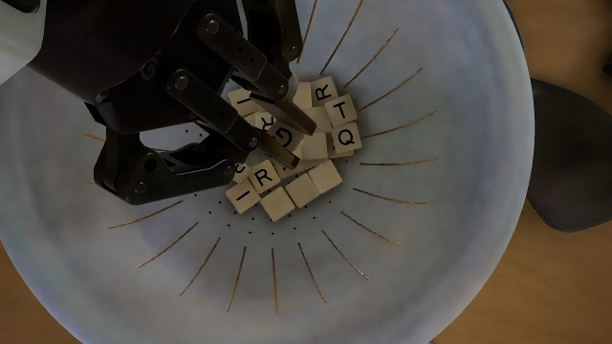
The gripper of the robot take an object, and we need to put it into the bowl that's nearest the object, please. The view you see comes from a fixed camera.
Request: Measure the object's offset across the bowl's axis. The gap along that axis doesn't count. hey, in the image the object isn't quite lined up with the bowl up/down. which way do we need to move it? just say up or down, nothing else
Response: up

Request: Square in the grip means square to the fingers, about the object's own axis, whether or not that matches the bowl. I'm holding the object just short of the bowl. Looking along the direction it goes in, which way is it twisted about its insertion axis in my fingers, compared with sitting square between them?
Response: Clockwise

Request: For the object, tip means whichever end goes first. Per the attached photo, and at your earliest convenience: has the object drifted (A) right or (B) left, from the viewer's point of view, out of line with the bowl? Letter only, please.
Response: A

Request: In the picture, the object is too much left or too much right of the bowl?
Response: Too much right

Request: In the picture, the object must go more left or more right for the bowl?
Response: More left
